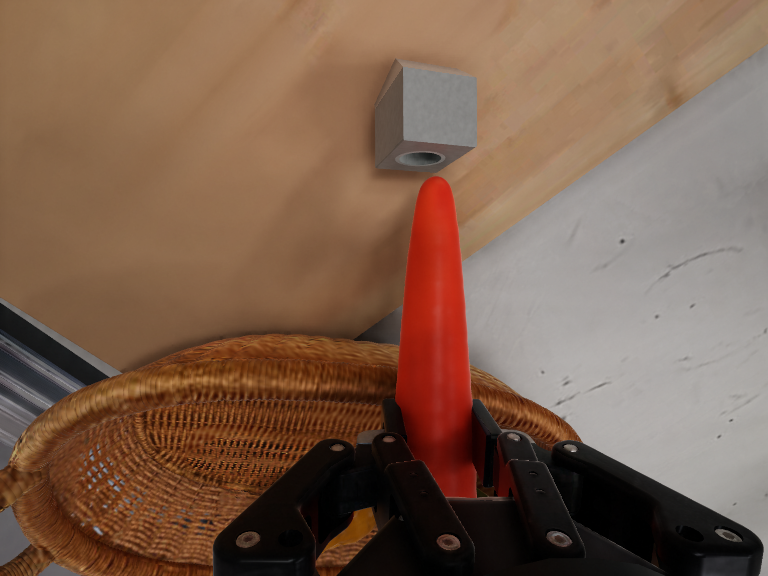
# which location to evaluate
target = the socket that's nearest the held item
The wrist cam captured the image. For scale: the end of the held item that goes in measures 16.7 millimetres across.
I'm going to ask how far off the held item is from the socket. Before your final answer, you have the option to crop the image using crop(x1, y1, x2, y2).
crop(340, 130, 540, 330)
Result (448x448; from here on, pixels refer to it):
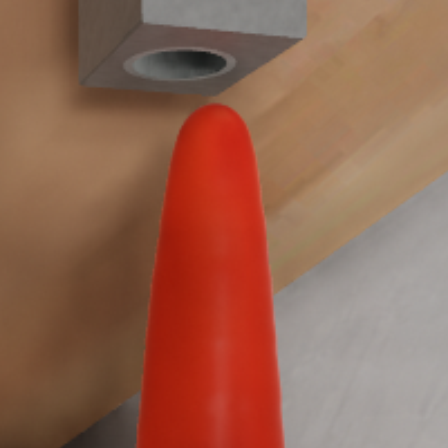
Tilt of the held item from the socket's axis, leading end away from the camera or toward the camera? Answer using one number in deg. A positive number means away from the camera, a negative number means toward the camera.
-1.5
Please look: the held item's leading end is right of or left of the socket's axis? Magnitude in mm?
6.8 mm right
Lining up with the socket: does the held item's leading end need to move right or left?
Left
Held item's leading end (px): (213, 104)
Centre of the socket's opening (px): (179, 65)
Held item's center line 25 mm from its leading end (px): (215, 228)
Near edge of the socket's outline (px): (178, 50)
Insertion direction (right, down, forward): [-0.01, -1.00, 0.00]
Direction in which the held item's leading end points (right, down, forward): [-0.02, -1.00, -0.02]
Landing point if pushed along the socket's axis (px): (213, 62)
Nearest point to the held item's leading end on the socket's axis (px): (179, 107)
